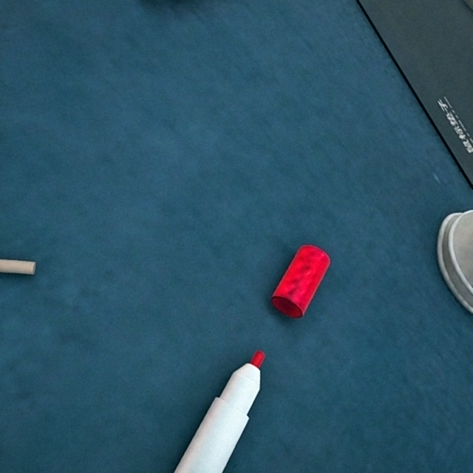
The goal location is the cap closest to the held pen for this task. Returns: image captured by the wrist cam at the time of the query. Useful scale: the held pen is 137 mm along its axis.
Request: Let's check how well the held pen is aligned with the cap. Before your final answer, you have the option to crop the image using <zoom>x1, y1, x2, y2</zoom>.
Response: <zoom>170, 230, 370, 430</zoom>
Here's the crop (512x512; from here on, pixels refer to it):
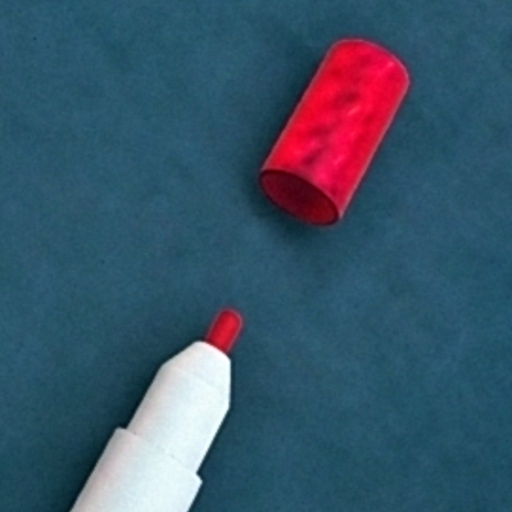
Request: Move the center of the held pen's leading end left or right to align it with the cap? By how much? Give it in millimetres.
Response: right, 0.3 mm
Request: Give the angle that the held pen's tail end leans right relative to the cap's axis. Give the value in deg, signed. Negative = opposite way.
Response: 1
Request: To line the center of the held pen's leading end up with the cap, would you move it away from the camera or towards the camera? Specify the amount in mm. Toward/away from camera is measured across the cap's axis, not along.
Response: away, 0.4 mm
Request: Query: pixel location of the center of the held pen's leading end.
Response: (233, 312)
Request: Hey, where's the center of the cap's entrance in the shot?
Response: (297, 198)
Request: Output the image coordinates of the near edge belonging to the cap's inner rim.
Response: (305, 183)
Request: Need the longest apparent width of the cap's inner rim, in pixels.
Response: 81 px
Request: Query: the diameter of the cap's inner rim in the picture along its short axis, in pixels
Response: 33 px
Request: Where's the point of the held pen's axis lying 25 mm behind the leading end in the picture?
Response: (155, 461)
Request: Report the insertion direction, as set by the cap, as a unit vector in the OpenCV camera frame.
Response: [0.50, -0.71, 0.50]
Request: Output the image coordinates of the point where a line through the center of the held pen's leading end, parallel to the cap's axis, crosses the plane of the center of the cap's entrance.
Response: (296, 197)
